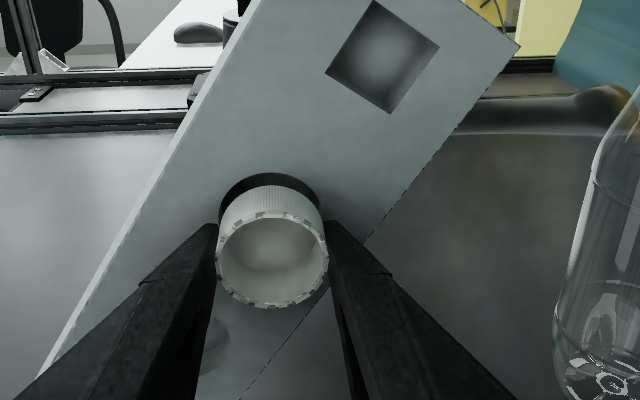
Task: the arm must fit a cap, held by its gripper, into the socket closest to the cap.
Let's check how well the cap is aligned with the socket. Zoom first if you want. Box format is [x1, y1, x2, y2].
[160, 90, 350, 280]
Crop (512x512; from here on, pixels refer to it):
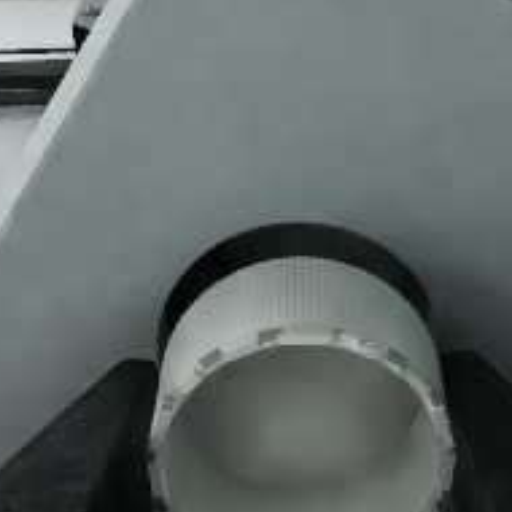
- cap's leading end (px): [301, 373]
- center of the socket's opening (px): [299, 348]
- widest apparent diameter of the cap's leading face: 272 px
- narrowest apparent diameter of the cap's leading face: 233 px
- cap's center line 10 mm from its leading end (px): [302, 422]
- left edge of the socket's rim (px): [157, 350]
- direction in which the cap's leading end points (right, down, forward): [-0.09, -0.46, 0.88]
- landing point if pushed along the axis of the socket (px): [301, 361]
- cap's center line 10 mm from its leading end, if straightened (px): [301, 424]
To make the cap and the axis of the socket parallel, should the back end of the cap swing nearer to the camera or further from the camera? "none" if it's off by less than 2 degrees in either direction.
none
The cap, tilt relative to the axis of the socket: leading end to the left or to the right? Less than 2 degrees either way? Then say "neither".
neither
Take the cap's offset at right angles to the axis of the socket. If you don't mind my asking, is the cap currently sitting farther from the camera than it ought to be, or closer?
farther
